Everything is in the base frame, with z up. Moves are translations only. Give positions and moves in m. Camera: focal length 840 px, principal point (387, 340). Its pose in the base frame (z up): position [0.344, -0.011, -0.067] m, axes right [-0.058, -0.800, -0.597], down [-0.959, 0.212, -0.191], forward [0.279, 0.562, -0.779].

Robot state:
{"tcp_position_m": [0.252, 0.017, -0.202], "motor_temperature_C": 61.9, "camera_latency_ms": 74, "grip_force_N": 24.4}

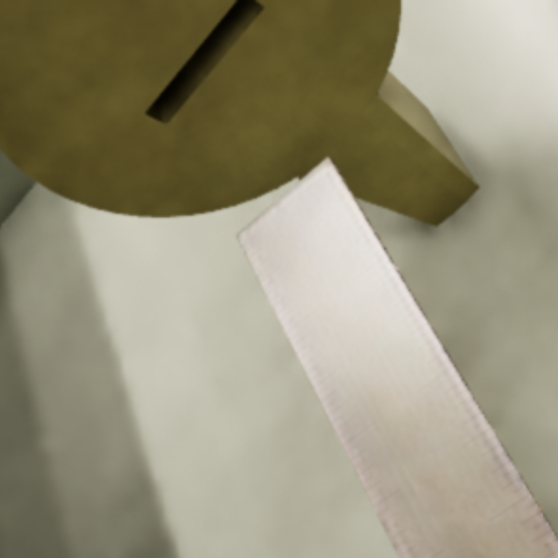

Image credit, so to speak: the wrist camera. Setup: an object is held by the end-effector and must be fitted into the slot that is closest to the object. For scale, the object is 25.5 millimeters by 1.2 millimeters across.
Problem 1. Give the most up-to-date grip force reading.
24.4 N
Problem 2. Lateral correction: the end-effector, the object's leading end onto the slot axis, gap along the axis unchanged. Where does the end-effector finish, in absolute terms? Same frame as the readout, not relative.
[0.257, 0.007, -0.178]
